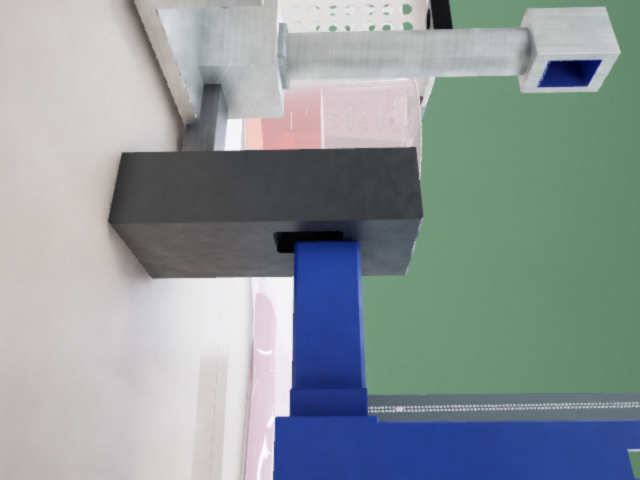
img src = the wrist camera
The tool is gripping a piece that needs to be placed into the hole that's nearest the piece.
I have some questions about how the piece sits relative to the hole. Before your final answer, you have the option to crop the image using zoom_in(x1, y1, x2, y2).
zoom_in(170, 180, 460, 470)
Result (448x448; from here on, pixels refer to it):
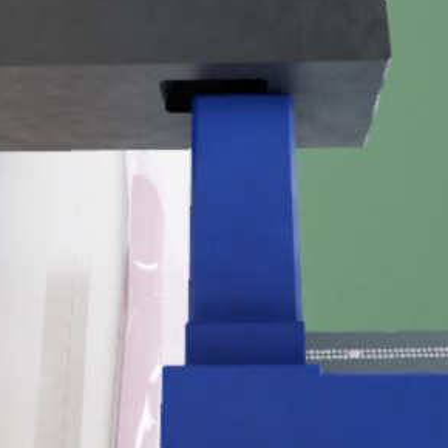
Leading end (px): [243, 106]
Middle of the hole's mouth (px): [214, 96]
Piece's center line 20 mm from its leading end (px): [244, 209]
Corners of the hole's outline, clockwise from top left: [158, 80], [268, 78], [267, 111], [165, 113]
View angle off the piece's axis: 64°
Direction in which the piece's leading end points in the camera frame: [0.00, -0.89, 0.46]
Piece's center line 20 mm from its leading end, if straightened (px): [244, 209]
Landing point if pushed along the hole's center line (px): [243, 100]
